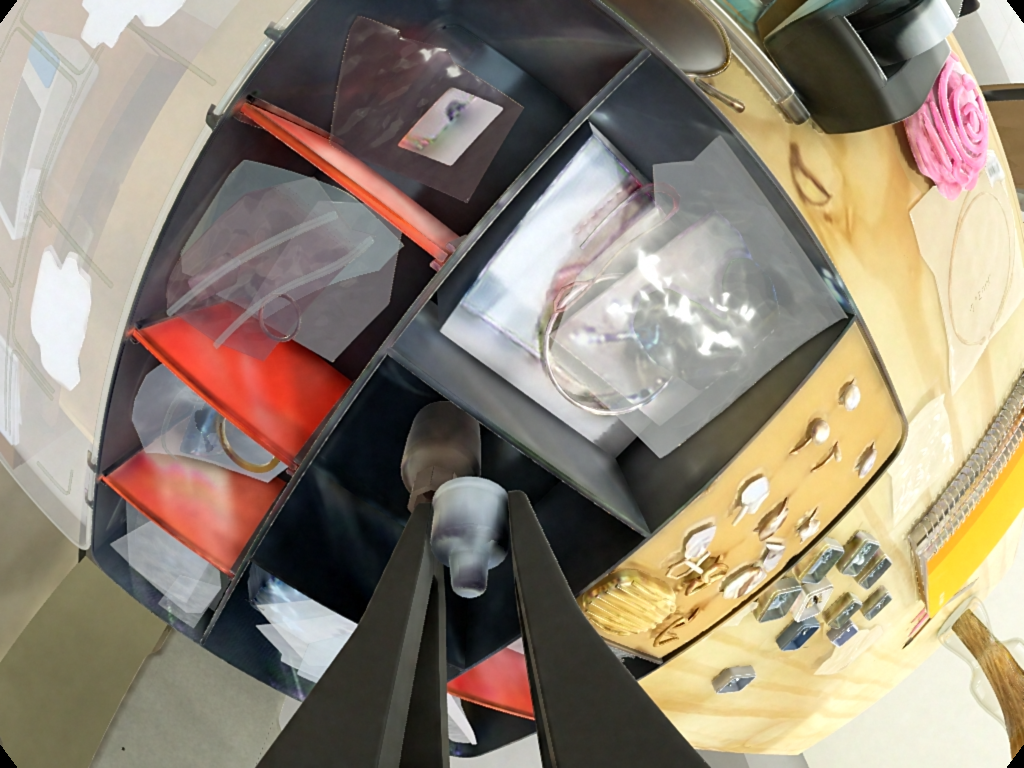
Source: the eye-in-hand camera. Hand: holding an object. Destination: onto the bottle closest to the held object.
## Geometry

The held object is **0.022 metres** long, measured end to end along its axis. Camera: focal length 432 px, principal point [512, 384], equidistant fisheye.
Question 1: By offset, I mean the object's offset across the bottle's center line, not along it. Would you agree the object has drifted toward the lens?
Yes
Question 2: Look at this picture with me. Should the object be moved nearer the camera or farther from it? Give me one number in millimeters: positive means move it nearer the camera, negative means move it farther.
-7.5 mm
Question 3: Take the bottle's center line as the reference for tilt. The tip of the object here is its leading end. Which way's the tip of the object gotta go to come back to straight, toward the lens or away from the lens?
Away
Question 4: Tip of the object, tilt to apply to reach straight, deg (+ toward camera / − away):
-12.0°
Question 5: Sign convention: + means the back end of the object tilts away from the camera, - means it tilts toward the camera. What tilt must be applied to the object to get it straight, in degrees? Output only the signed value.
-12.0
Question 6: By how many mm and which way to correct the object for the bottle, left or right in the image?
8.5 mm left
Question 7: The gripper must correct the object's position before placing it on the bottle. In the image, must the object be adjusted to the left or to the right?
To the left
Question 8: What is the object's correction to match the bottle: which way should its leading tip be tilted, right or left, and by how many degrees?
Right, 1.6 degrees
